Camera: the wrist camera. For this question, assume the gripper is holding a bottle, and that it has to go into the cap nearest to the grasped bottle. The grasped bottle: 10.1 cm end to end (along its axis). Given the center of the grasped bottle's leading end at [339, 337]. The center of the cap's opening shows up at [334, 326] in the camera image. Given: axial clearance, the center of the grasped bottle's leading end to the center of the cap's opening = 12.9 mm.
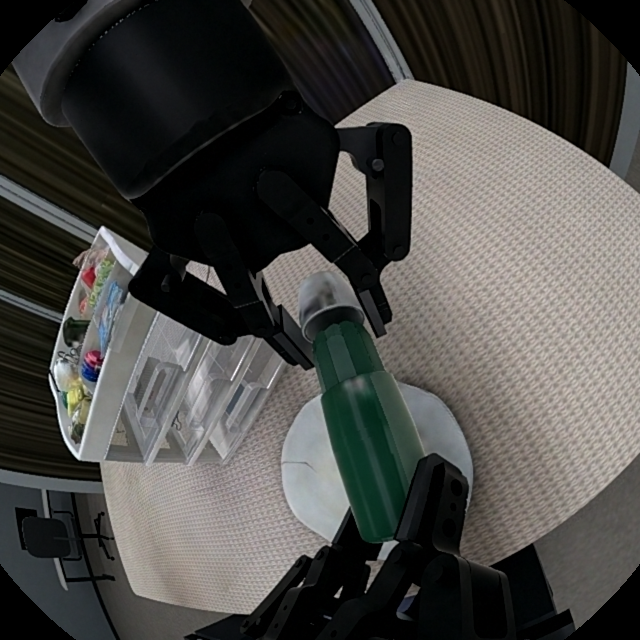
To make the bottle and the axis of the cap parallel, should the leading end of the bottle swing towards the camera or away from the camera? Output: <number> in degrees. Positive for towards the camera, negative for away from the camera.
-0.5

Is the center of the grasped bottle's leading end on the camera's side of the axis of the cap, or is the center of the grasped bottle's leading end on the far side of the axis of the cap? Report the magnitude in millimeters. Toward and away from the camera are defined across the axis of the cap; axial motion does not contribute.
camera's side, 8 mm
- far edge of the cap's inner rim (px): [339, 340]
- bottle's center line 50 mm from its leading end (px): [369, 425]
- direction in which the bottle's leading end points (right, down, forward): [-0.25, -0.77, 0.58]
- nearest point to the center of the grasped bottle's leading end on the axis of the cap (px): [340, 344]
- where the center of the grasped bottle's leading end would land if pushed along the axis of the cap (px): [332, 319]
